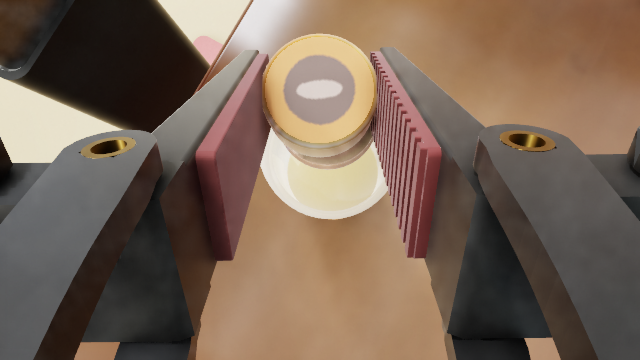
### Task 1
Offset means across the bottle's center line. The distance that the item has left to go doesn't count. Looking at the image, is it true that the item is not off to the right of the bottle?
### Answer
Yes
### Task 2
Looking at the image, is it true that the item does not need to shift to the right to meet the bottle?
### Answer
No
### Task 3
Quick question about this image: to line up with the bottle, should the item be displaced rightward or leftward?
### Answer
It should be displaced rightward.
